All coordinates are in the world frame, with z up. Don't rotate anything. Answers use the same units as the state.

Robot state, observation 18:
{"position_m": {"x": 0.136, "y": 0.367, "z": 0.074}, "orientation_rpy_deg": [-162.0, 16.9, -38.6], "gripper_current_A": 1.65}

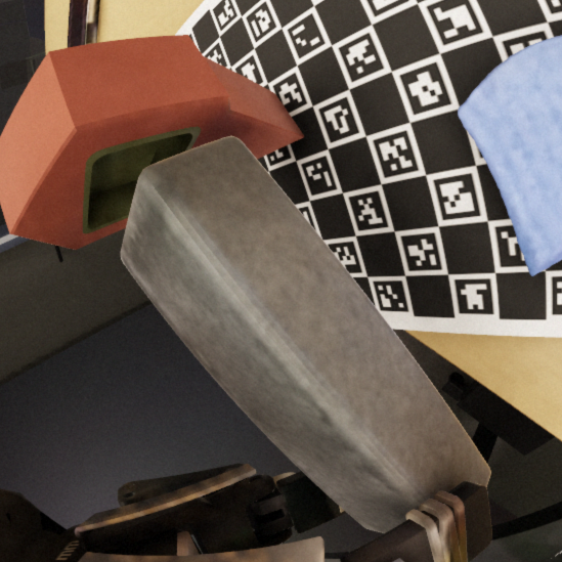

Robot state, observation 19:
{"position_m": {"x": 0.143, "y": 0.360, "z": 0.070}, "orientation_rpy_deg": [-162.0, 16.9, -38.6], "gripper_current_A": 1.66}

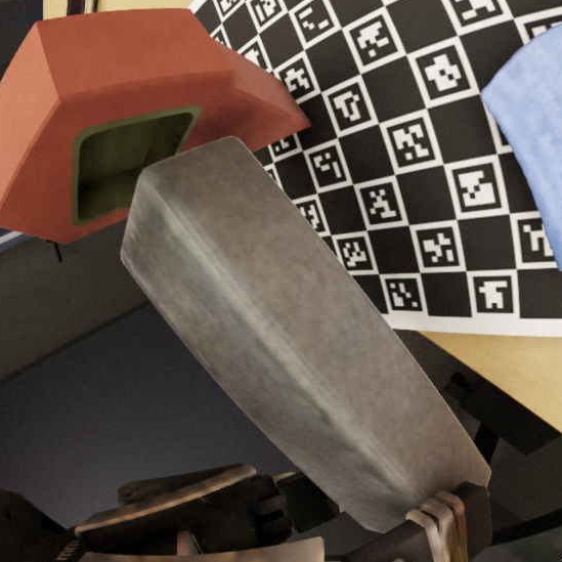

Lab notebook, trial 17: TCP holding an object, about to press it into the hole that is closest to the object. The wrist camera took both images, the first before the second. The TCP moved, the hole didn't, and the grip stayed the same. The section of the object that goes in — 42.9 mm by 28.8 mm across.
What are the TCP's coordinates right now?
{"x": 0.143, "y": 0.360, "z": 0.070}

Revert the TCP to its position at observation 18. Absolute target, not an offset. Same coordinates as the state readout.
{"x": 0.136, "y": 0.367, "z": 0.074}

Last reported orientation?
[-162.0, 16.9, -38.6]
